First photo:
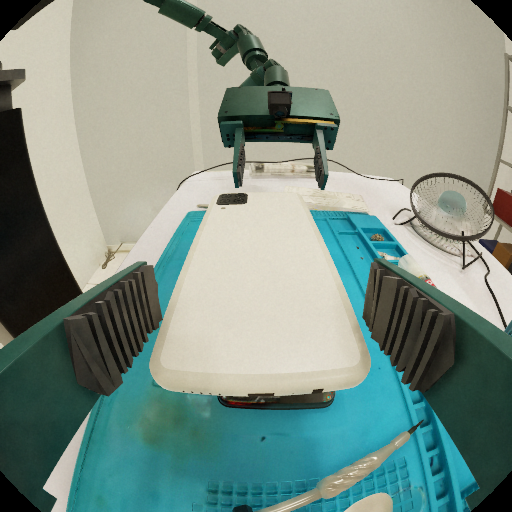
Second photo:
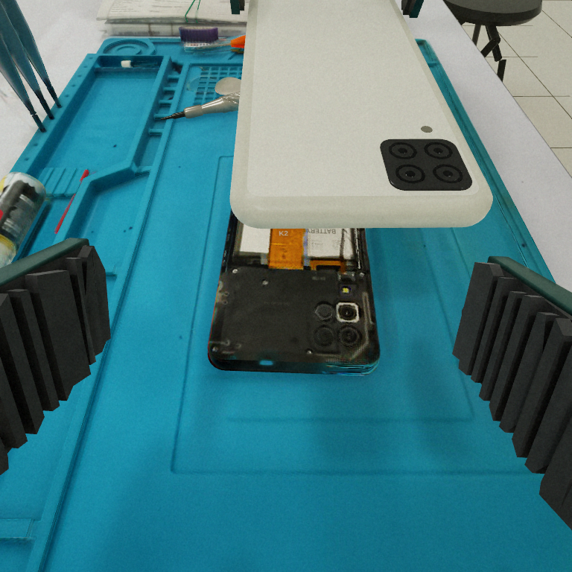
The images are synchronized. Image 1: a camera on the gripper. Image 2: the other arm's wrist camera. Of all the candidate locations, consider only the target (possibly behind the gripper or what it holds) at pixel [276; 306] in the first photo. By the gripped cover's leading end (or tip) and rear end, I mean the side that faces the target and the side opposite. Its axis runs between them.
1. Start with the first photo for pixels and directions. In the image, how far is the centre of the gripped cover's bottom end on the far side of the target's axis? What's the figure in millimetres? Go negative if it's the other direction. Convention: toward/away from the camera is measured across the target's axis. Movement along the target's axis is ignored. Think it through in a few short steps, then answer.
The first photo: leading end at (258, 251), target at (276, 306)
The second photo: leading end at (335, 84), target at (296, 221)
Let g be the gap along the axis, d the offset away from the first photo's camera, and s the offset to the right in the first photo
s ≈ -13.5 mm
In the first photo it looks 30.7 mm out along the axis: 0.67 g + 0.74 d + 0.04 s = 30.7
In the second photo it looks 57.9 mm out along the axis: 0.7 g - 0.71 d = 57.9
Solving: g = 65.4 mm, d = -17.0 mm
Answer: -17.0
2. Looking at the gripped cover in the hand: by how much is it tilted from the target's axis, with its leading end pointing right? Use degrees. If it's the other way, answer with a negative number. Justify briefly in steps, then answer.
Leading end at (258, 251)
10 mm back along its center line: (258, 236)
If it were straight, that would be at (258, 236)
The difference has a component of 0.0 px left
At about 1.8 px/mm, that's 0.0 / 1.8 = 0.0 mm
Its rear end leans asin(0.0 / 10) = 0° that way
Answer: 0
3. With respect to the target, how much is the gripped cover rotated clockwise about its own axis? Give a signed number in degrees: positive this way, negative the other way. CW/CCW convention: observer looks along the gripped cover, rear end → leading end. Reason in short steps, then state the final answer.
Across its leading end, its midline runs from (192, 252) to (323, 251)
Matched to the target, that would run from (193, 250) to (324, 253)
So it's rolled about 3° counterclockwise
Answer: -3
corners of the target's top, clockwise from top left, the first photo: (241, 250), (309, 251), (337, 402), (214, 401)
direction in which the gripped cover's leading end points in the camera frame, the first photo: [0.01, 0.82, 0.58]
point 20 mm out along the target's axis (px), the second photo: (298, 193)
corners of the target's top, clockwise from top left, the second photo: (243, 131), (355, 135), (383, 367), (203, 360)
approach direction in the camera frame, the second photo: [-0.01, 0.57, 0.82]
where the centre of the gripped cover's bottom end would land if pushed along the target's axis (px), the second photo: (321, 201)
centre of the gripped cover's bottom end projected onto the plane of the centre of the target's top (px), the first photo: (259, 322)
